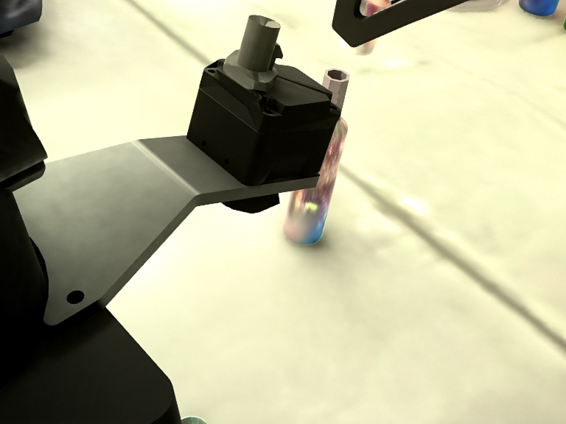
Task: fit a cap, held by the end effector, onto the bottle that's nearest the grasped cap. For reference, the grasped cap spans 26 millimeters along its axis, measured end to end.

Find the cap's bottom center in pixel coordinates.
(355, 46)
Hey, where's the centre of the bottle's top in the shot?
(337, 74)
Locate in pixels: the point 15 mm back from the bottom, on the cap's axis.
(366, 18)
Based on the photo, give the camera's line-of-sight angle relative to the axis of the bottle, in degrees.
61.4
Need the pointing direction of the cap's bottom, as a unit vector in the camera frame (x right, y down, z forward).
[-0.27, 0.71, 0.65]
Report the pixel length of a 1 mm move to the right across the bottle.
2.1
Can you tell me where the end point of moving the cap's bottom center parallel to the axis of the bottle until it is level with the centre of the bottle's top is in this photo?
(348, 75)
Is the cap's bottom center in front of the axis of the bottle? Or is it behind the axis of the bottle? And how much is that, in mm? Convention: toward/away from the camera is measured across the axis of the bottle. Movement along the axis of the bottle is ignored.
1 mm behind
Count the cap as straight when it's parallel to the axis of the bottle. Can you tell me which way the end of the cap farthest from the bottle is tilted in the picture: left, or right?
Right
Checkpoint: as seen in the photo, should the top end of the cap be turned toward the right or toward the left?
left
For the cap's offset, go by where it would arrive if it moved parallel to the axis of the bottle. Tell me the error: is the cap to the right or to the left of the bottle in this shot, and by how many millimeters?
To the right, 6 millimeters
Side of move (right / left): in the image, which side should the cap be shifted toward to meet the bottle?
Left
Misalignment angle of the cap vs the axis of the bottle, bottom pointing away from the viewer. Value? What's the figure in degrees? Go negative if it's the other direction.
2.1
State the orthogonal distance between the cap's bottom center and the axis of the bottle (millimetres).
6
